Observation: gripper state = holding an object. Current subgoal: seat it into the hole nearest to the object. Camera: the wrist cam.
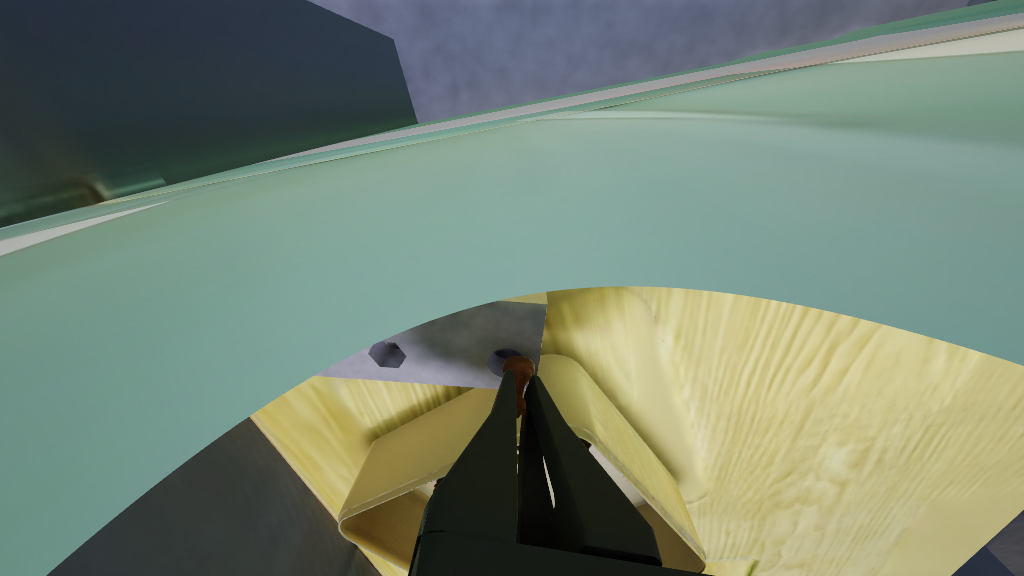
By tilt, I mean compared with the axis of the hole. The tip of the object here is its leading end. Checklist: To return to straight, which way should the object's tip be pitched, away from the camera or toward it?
The tip should be pitched 12° away from the camera.
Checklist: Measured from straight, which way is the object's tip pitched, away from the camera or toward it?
The tip is pitched 12° toward the camera.
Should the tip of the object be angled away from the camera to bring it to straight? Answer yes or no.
yes
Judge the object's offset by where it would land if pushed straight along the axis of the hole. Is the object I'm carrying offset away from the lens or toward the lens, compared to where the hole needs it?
It's offset toward the lens.
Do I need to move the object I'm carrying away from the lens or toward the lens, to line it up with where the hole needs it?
I need to move it away from the lens.
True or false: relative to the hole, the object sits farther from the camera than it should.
False
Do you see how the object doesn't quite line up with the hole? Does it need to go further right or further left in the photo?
It needs to go further left.
